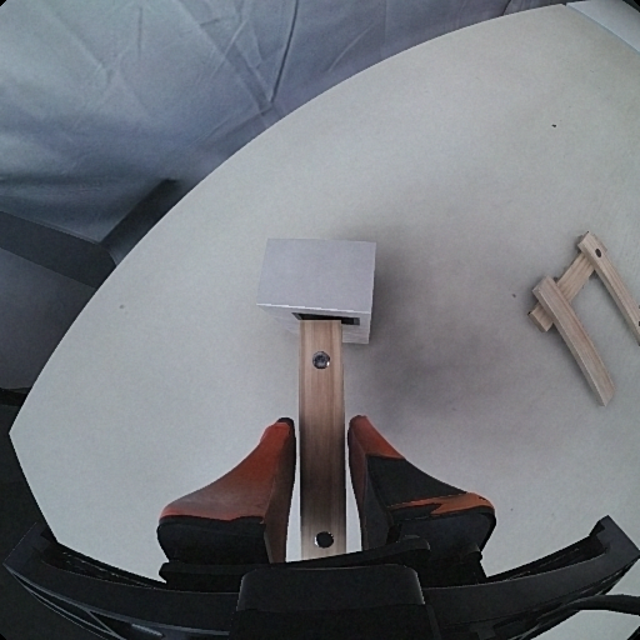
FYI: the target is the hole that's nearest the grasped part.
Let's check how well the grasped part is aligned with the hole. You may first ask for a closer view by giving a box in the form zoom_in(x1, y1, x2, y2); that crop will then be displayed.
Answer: zoom_in(210, 270, 420, 480)
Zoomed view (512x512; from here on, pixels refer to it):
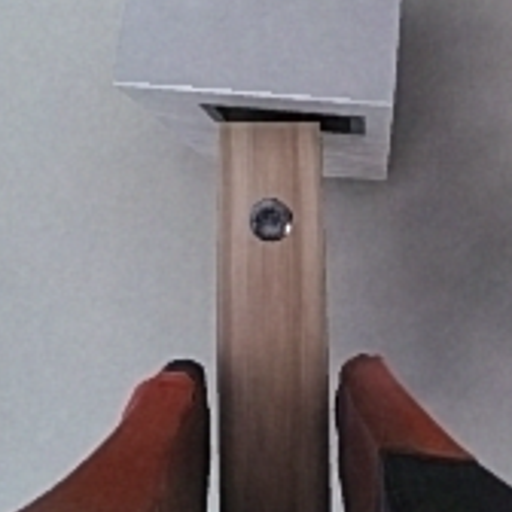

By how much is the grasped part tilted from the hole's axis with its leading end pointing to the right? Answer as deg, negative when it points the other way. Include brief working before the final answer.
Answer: Leading end at (268, 128)
50 mm back along its center line: (273, 410)
If it were straight, that would be at (236, 404)
The difference has a component of 36.8 px to the right
At about 5.86 px/mm, that's 36.8 / 5.86 = 6.3 mm
Its back end leans asin(6.3 / 50) = 7° that way, so its leading end points to the left
Final answer: -7

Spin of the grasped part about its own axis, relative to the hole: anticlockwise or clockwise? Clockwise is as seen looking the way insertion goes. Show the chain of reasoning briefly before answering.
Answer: Across its leading end, its midline runs from (218, 128) to (318, 128)
Matched to the hole, that would run from (219, 131) to (318, 125)
So it's rolled about 10° clockwise
Final answer: clockwise

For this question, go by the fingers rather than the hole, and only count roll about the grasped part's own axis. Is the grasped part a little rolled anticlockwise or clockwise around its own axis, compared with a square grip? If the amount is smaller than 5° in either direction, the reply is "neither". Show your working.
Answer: Across its leading end, its midline runs from (218, 128) to (318, 128)
Square in the fingers, that would run from (218, 128) to (318, 127)
So it's rolled about 2° clockwise
Final answer: neither

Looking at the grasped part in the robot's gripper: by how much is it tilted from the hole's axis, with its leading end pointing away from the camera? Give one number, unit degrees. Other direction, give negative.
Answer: 9

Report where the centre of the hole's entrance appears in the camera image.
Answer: (284, 120)

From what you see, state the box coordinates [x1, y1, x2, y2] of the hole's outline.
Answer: [213, 105, 351, 133]

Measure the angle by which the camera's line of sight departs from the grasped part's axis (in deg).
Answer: 69°

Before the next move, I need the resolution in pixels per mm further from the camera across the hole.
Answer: 1.2

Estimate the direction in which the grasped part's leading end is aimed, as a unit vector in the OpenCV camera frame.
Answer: [-0.01, -0.93, 0.36]

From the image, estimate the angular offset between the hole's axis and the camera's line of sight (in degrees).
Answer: 78°

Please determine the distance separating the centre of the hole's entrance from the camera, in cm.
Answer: 13.6 cm

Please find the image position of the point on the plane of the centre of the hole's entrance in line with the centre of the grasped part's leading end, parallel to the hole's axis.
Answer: (269, 118)

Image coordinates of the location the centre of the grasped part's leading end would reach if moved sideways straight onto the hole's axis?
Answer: (283, 129)
